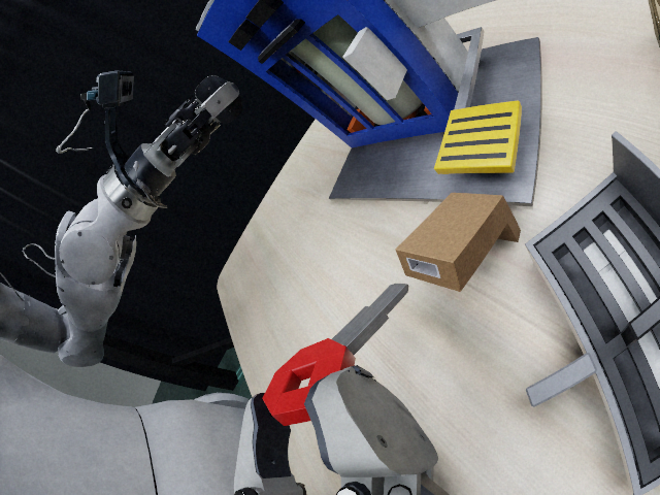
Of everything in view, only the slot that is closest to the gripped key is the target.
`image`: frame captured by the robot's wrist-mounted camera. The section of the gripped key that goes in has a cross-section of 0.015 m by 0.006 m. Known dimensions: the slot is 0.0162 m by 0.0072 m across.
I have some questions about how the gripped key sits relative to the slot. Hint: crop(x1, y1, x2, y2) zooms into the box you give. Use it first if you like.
crop(310, 220, 470, 380)
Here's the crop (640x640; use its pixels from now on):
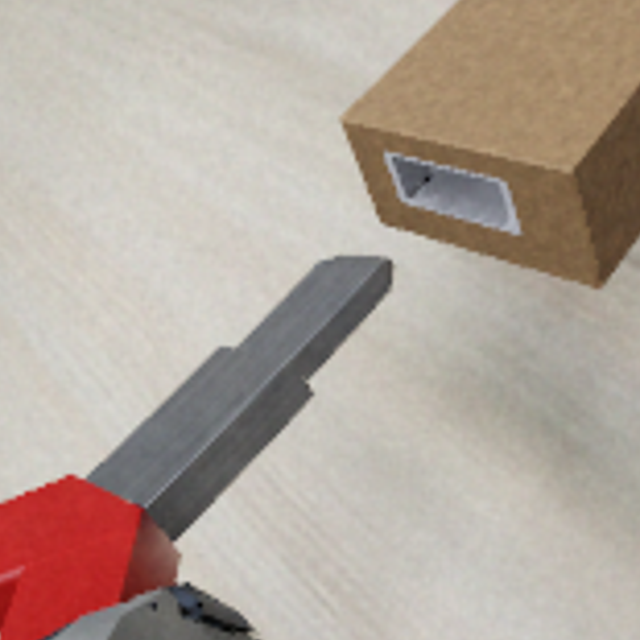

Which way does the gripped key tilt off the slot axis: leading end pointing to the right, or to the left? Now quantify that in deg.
1° left

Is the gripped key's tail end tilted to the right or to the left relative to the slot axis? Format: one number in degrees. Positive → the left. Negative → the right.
-1

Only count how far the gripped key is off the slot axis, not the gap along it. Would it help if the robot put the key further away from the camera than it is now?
No

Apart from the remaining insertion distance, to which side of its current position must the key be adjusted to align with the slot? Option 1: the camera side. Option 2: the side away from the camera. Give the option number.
1

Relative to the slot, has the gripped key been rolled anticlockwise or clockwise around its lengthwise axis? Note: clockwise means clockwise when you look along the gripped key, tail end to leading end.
anticlockwise
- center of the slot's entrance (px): (450, 192)
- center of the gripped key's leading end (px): (368, 259)
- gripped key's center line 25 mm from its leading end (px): (236, 399)
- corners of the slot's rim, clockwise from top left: (390, 155), (499, 182), (513, 230), (407, 201)
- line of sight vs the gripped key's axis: 63°
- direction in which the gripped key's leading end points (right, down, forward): [0.71, -0.60, 0.37]
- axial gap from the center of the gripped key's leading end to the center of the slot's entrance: 6.1 mm
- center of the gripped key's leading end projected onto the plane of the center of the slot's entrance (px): (397, 228)
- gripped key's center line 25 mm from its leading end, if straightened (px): (234, 398)
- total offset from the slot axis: 14.9 mm
